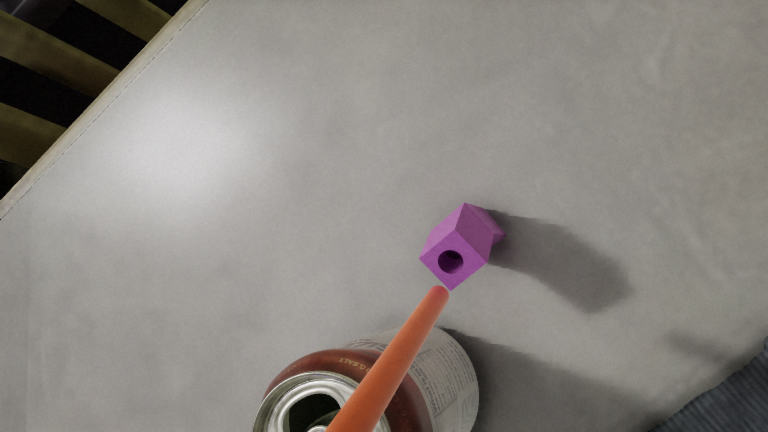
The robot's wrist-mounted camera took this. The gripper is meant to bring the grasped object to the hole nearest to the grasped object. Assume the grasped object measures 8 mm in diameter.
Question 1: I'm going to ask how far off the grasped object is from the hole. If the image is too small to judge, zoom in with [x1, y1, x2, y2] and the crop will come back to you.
[370, 200, 520, 350]
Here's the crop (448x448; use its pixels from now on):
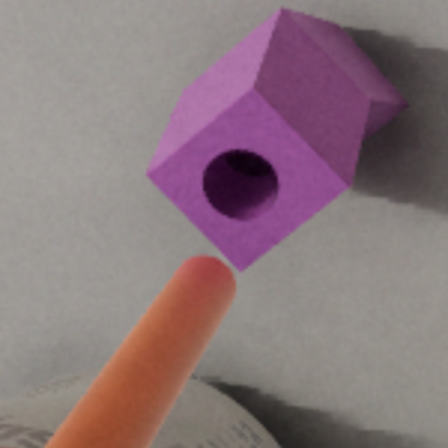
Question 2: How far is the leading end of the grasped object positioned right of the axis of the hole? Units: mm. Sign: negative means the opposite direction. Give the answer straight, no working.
-0.2
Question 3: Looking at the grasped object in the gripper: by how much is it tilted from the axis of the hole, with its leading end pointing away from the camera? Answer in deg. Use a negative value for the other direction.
14.0
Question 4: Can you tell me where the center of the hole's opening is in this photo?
[240, 185]
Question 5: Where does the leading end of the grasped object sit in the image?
[204, 286]
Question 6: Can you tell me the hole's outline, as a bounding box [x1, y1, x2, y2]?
[202, 149, 279, 220]
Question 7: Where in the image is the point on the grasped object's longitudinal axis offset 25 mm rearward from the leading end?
[173, 333]
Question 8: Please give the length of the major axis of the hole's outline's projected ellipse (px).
78 px
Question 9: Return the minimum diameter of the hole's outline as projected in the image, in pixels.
69 px
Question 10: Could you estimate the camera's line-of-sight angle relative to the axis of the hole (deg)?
25.6°
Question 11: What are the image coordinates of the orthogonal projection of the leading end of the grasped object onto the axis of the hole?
[206, 287]
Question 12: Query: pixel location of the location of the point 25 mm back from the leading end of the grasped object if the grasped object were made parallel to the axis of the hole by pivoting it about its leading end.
[171, 385]
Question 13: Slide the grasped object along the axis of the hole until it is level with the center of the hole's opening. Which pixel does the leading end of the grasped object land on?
[239, 183]
